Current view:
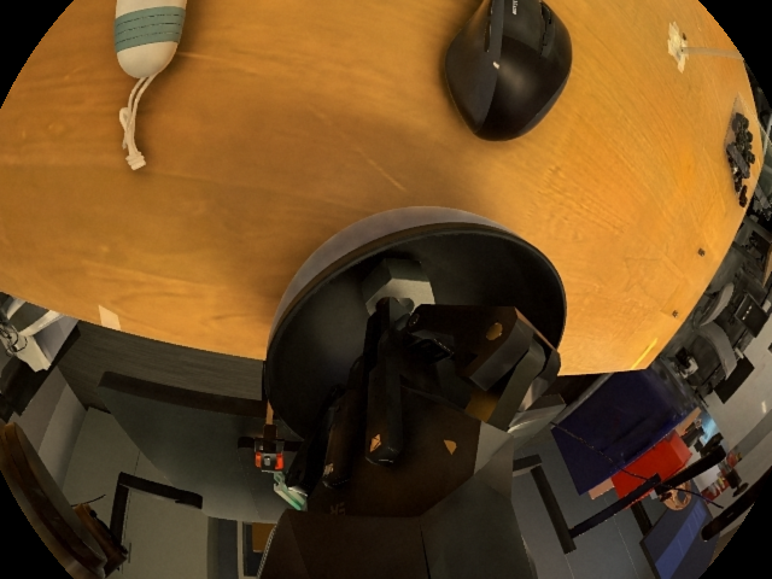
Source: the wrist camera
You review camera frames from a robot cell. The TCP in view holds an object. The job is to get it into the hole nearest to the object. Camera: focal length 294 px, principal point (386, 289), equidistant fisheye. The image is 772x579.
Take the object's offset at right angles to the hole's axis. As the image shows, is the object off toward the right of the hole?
No
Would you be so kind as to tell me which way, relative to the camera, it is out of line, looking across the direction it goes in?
Toward the camera
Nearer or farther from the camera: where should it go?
farther
